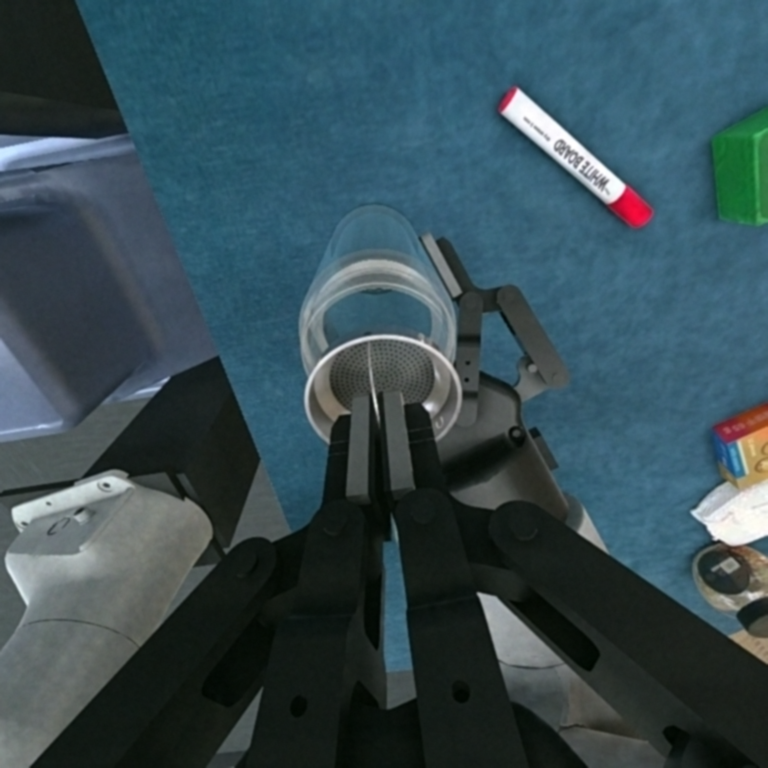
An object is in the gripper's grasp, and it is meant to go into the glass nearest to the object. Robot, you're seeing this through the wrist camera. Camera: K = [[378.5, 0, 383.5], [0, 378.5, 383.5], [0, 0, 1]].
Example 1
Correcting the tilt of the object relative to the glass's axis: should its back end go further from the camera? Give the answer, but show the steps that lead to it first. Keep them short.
If it were straight, the object would be seen about 31° from end-on
It's seen about 35° from end-on
Its back end leans 35 - 31 = 4° further from the camera, so its leading end points nearer to the camera
Final answer: No

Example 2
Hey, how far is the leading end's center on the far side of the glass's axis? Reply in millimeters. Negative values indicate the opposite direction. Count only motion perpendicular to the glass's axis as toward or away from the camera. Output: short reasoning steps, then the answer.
Leading end at x=382, y=379, glass at x=378, y=356
Gap along the axis ≈ 18.7 mm
Pushed straight in, it lands at x=380, y=355
Its miss has a component of 1.3 px nearer to the camera
Scale that way ≈ 2.24 px/mm
Offset = 1.3 / 2.24 = 0.6 mm
Final answer: -0.6

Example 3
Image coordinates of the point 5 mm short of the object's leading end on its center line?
x=382, y=387

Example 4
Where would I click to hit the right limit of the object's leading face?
x=441, y=376

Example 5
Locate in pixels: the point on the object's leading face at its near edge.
x=379, y=326

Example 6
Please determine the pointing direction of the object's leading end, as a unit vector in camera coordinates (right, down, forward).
[-0.04, -0.58, 0.82]

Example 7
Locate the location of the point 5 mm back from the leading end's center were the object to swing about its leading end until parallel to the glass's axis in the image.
x=382, y=387

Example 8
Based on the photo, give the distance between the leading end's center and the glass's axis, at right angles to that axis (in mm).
1.0 mm
